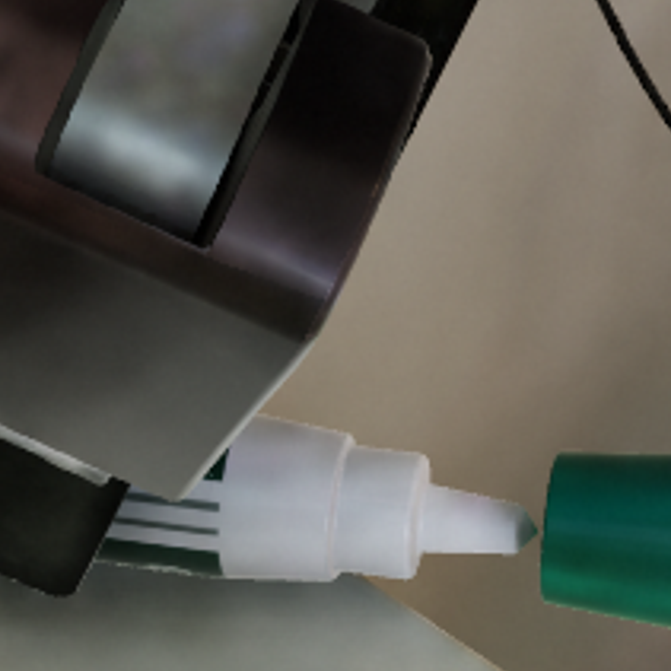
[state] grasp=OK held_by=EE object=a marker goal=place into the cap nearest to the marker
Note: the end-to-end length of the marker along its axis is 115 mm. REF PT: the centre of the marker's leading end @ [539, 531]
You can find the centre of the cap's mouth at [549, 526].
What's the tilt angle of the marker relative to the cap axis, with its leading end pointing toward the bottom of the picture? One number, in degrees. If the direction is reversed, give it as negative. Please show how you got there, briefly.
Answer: Leading end at [539, 531]
30 mm back along its center line: [248, 495]
If it were straight, that would be at [249, 500]
The difference has a component of 5.1 px toward the top of the picture
At about 9.69 px/mm, that's 5.1 / 9.69 = 0.5 mm
Its tail end leans asin(0.5 / 30) = 1° that way, so its leading end points toward the bottom of the picture
=> 1
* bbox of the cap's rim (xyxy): [540, 461, 557, 592]
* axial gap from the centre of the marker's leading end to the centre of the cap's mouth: 1.2 mm
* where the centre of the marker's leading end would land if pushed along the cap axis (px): [551, 533]
